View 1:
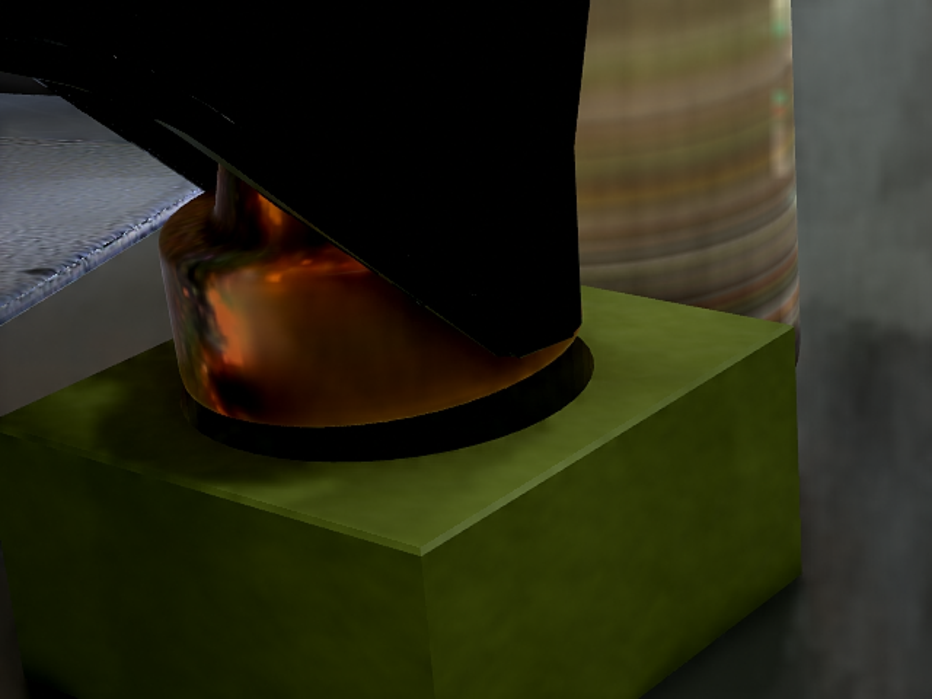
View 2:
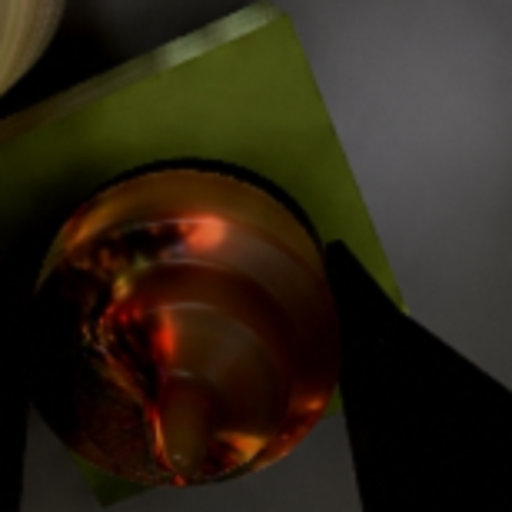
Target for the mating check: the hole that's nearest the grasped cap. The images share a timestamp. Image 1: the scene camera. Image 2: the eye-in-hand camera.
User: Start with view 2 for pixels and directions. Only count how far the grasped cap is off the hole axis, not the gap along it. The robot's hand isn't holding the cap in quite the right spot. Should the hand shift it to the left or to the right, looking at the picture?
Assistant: It should shift it to the right.

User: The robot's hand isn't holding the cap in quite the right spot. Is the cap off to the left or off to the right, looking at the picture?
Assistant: It's off to the left.

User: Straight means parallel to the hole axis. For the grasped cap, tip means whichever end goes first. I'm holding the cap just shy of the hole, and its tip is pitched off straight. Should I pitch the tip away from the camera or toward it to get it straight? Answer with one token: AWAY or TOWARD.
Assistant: AWAY

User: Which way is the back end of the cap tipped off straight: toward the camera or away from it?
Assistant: The back end is tipped away from the camera.
